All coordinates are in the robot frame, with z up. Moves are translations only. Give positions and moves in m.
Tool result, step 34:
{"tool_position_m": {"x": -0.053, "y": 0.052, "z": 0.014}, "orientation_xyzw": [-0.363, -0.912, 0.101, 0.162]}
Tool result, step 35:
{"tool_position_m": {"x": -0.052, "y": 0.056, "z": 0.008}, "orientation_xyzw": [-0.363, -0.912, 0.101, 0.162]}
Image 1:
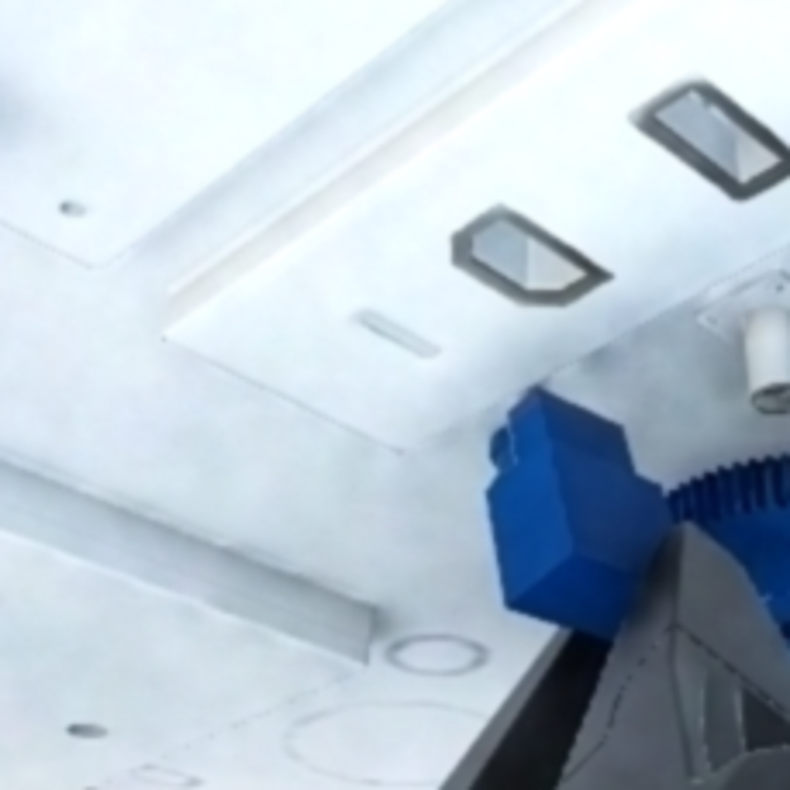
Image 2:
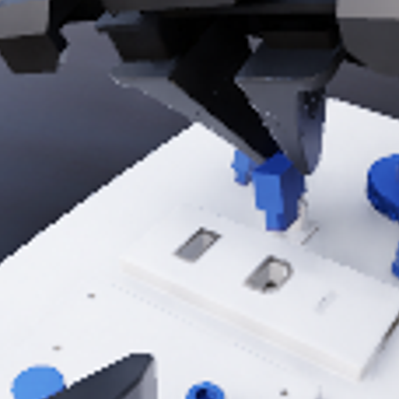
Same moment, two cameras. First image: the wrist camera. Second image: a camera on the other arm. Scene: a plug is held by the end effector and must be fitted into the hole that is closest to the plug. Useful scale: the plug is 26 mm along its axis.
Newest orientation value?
[-0.363, -0.912, 0.101, 0.162]
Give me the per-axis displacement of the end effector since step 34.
{"x": 0.001, "y": 0.004, "z": -0.006}
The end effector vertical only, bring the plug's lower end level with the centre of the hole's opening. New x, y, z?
{"x": -0.052, "y": 0.056, "z": -0.014}
